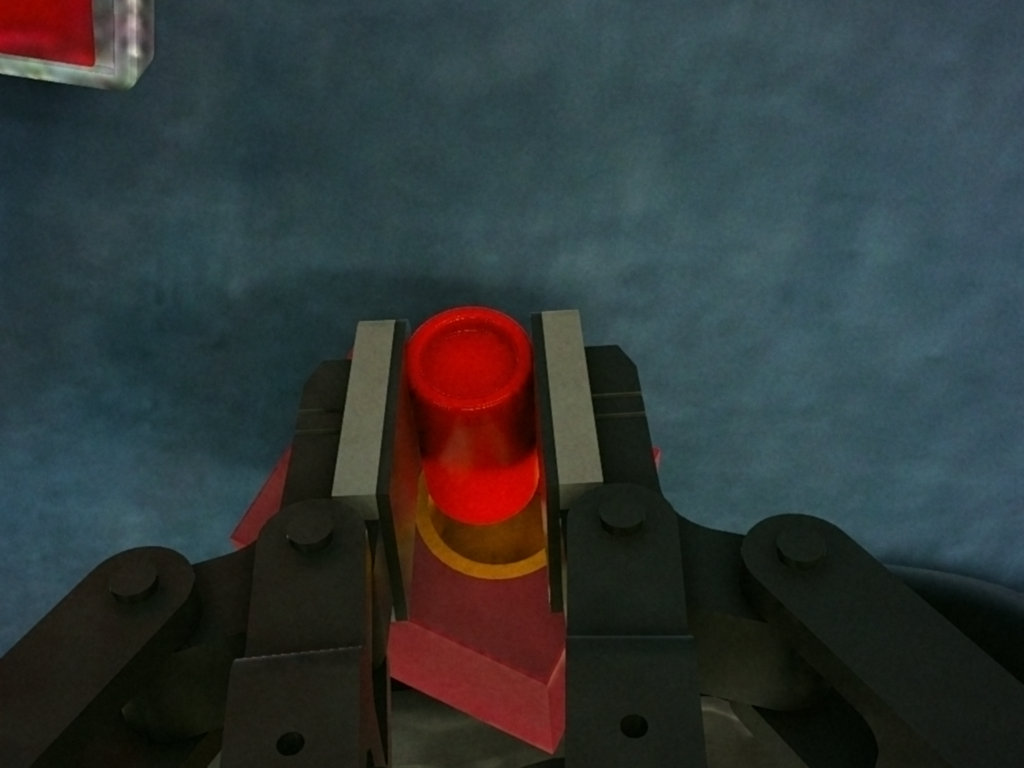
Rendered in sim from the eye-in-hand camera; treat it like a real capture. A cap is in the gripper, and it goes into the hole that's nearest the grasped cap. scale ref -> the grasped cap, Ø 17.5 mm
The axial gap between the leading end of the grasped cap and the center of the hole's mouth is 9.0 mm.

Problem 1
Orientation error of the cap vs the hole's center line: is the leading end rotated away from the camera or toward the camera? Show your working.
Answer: If it were straight, the cap would be seen about 27° from end-on
It's seen about 31° from end-on
Its rear end leans 31 - 27 = 4° away from the camera, so its leading end points toward the camera
Final answer: Toward

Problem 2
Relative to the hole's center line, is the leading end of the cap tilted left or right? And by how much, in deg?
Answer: Left, 1°

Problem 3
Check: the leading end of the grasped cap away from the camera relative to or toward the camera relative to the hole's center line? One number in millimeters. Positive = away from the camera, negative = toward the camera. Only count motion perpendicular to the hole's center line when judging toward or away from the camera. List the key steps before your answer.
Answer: Leading end at x=482, y=476, hole at x=498, y=499
Gap along the axis ≈ 9.0 mm
Pushed straight in, it lands at x=486, y=501
Its miss has a component of 0.4 px toward the camera
Scale that way ≈ 5.64 px/mm
Offset = 0.4 / 5.64 = 0.1 mm
Final answer: -0.1
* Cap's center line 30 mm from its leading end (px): x=468, y=359
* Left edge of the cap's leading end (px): x=426, y=483
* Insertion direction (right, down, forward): [0.05, 0.51, 0.86]
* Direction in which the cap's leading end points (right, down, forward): [0.04, 0.58, 0.81]
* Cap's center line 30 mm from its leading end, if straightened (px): x=466, y=374
